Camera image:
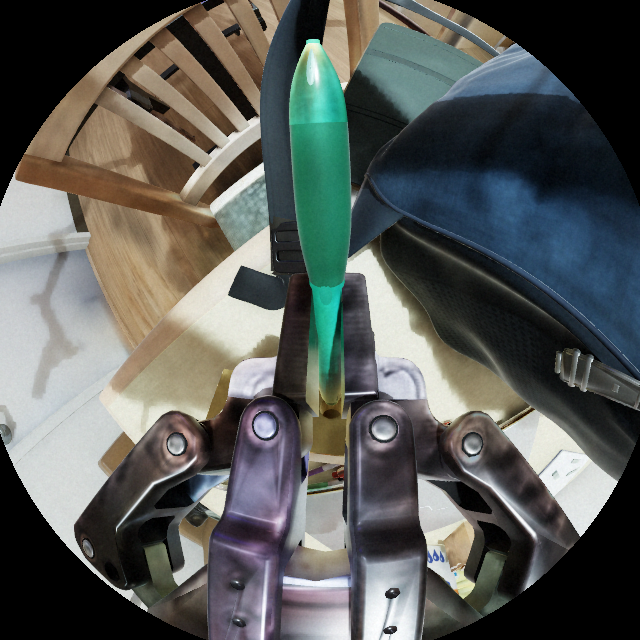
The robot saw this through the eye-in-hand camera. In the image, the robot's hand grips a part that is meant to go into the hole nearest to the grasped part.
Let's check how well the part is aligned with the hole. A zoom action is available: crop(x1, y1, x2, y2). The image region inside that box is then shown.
crop(280, 340, 380, 440)
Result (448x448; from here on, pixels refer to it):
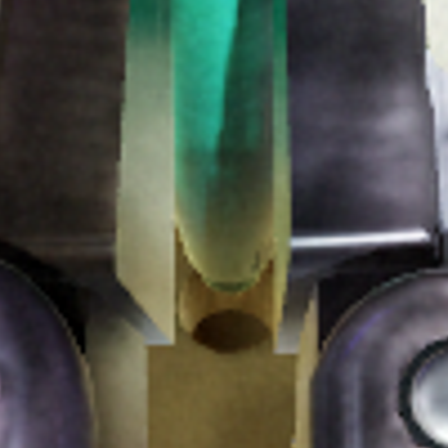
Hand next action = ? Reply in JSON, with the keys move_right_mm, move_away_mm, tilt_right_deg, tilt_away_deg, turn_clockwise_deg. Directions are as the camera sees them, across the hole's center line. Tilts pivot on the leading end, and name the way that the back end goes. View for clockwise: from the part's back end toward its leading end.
{"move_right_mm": -0.1, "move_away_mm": -3.7, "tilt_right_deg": 0, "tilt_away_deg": 0, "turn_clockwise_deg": 0}
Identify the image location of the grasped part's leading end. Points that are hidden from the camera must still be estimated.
(230, 268)
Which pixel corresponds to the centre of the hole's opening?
(230, 304)
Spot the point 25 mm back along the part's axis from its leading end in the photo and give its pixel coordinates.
(227, 182)
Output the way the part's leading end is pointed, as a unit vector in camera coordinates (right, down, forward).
[0.05, 0.66, 0.75]
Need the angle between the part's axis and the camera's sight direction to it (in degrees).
21
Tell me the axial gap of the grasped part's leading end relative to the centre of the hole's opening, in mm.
3.7
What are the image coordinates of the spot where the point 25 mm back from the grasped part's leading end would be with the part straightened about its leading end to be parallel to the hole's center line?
(228, 182)
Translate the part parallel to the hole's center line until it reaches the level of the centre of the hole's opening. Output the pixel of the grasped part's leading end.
(230, 278)
